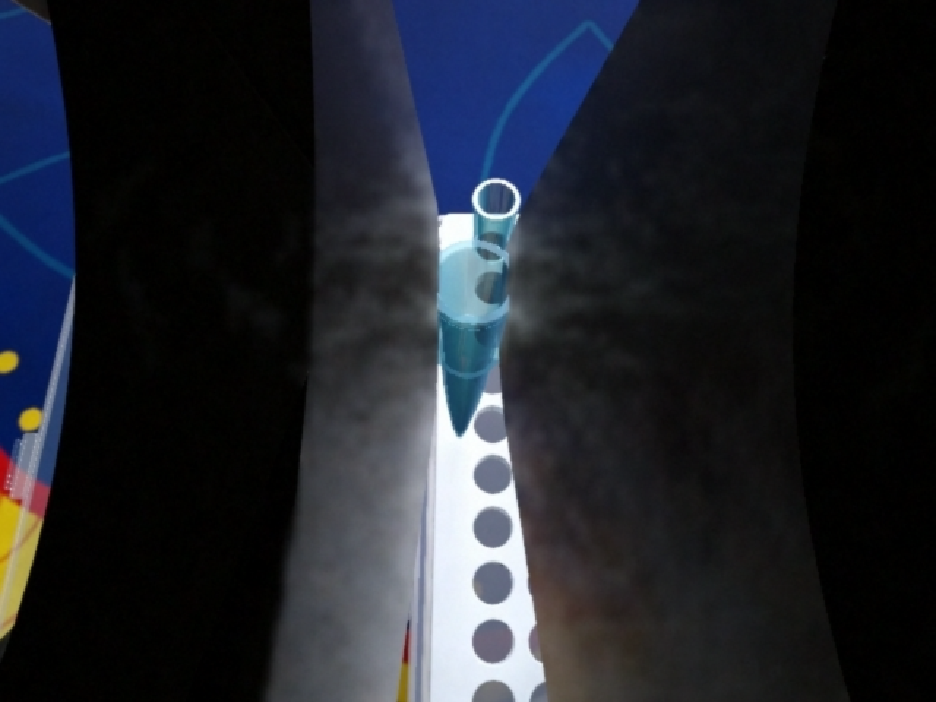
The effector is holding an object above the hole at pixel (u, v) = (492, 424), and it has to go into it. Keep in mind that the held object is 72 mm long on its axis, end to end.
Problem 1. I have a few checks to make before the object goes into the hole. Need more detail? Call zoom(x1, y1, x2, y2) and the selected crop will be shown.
zoom(390, 350, 540, 500)
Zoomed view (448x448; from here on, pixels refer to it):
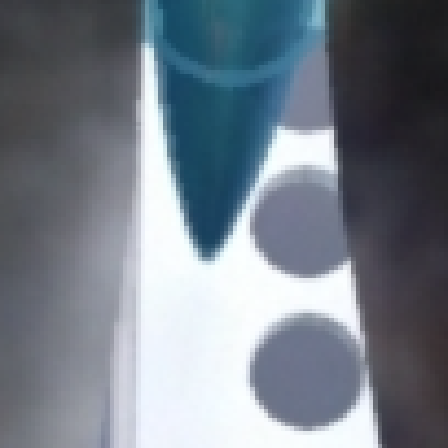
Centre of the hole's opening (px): (306,222)
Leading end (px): (207,252)
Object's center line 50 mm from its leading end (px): (230,7)
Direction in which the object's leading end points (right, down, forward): [-0.03, 0.34, 0.94]
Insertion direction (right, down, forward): [-0.01, 0.34, 0.94]
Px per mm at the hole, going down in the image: 13.9
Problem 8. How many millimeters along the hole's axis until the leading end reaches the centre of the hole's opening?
Can't tell exactly from nearly end-on: about 0 to 10 mm. A side view would settle it.
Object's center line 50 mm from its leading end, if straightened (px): (208,8)
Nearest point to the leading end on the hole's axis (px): (308,212)
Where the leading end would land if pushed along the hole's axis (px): (207,261)
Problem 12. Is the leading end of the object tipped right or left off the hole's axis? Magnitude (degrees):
Left, 1°
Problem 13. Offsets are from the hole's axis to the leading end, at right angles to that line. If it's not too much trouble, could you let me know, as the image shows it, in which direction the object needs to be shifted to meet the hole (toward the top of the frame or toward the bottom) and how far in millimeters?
Toward the top of the frame, 2.8 mm
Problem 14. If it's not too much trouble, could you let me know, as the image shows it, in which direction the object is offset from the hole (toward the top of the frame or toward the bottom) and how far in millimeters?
Toward the bottom of the frame, 2.8 mm
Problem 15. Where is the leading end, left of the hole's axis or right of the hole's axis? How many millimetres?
Left, 6.9 mm
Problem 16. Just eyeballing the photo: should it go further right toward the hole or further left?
It should go further right.
